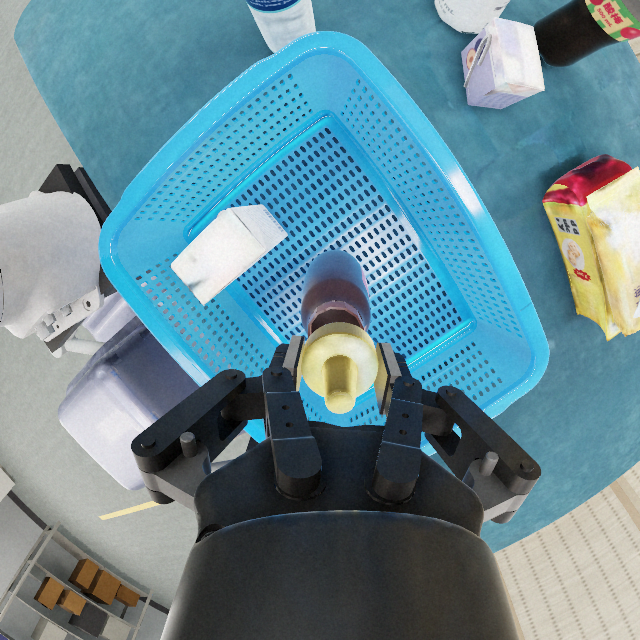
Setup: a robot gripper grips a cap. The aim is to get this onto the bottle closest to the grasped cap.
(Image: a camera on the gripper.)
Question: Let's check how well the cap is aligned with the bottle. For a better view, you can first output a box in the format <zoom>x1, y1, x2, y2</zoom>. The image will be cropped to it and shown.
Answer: <zoom>240, 270, 400, 430</zoom>
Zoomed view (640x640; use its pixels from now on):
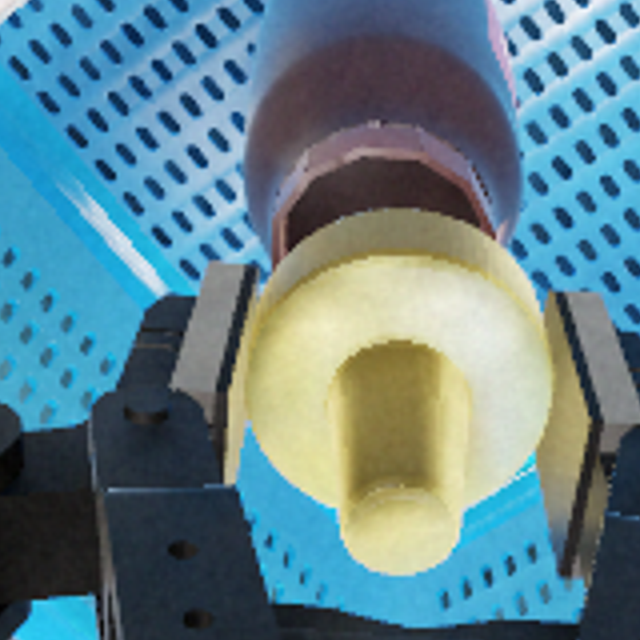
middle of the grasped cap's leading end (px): [398, 342]
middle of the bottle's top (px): [382, 254]
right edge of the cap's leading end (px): [542, 341]
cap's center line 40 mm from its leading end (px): [400, 508]
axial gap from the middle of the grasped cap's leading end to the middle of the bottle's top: 19.0 mm
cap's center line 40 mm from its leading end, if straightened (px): [399, 507]
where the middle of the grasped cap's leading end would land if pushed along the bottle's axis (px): [397, 285]
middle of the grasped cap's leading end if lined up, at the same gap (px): [381, 310]

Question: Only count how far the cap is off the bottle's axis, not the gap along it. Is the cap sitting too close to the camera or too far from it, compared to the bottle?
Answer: Too far

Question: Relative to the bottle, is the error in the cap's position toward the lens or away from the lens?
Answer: Away from the lens
